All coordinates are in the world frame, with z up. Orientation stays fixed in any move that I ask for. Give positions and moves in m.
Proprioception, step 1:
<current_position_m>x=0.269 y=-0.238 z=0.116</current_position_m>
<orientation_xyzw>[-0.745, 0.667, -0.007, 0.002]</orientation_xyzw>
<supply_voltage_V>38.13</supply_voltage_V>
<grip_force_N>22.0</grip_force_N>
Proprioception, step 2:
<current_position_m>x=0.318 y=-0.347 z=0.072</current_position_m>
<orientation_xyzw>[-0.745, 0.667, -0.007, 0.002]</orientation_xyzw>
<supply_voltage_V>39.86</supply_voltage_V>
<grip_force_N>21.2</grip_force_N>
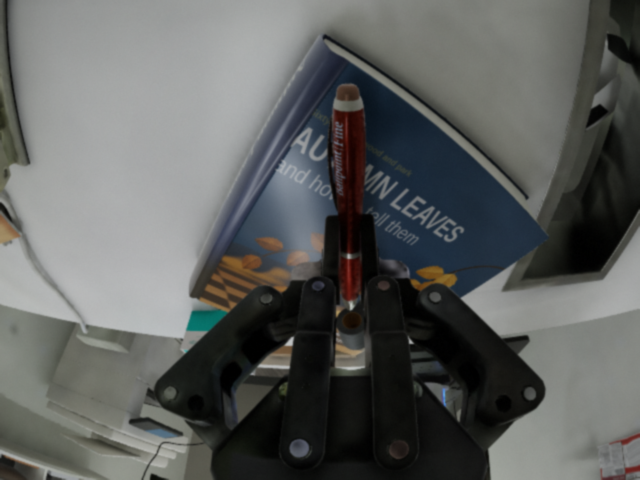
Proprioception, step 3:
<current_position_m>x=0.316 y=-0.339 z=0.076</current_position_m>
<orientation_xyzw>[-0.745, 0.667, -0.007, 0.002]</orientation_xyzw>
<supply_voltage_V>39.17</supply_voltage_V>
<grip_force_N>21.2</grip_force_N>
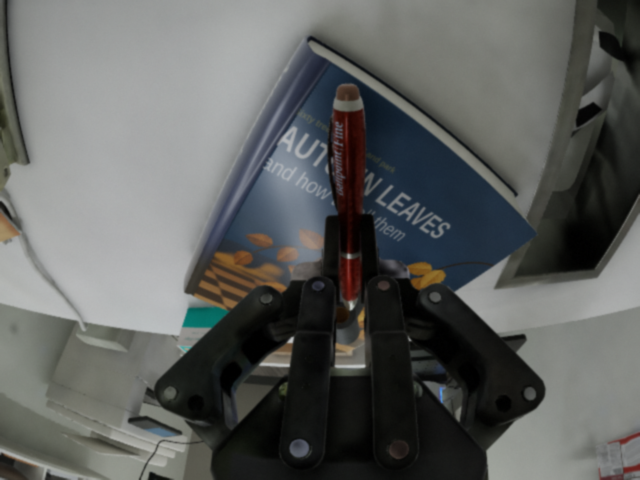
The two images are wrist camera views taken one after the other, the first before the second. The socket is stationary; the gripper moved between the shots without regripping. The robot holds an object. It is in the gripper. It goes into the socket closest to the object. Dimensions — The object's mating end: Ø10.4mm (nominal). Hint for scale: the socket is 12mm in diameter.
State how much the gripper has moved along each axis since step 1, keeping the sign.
x=0.047 y=-0.101 z=-0.040

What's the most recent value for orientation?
[-0.745, 0.667, -0.007, 0.002]
